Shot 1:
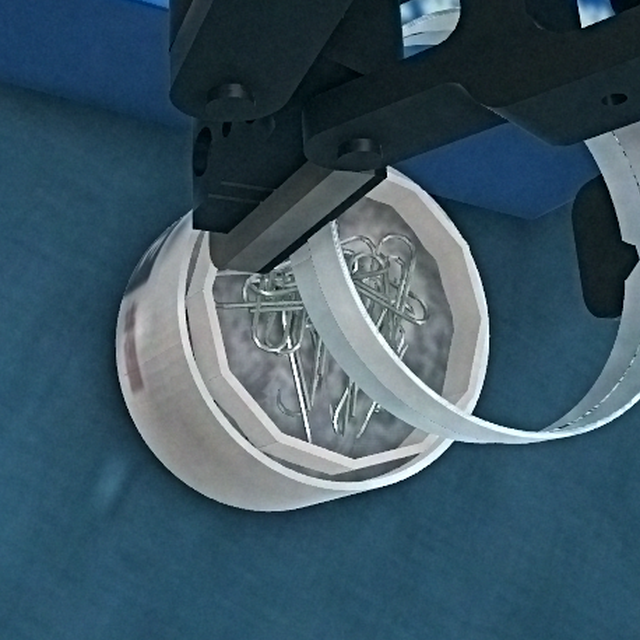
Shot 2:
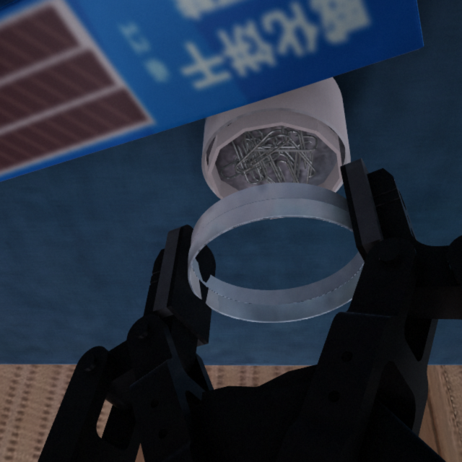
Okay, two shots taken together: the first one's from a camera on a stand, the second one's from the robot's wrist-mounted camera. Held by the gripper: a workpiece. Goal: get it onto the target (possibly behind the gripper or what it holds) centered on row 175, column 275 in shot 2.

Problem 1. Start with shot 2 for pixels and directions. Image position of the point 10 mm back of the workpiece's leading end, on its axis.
(280, 267)
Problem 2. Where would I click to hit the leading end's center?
(277, 242)
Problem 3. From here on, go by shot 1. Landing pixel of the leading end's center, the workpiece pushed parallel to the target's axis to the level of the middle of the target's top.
(359, 289)
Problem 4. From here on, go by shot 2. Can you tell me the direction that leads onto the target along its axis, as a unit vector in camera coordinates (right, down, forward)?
[0.03, -0.78, 0.63]
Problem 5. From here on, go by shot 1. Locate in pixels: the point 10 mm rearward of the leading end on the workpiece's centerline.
(506, 217)
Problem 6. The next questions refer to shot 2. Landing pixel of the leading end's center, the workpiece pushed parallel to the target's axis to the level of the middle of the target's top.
(275, 169)
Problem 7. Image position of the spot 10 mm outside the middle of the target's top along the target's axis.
(276, 195)
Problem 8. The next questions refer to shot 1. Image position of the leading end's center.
(465, 234)
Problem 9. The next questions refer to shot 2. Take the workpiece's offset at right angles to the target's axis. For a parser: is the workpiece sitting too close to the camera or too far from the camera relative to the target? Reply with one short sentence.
It is too close to the camera.
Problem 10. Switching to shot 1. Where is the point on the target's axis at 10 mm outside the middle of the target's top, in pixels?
(380, 290)
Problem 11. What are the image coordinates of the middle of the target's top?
(352, 304)
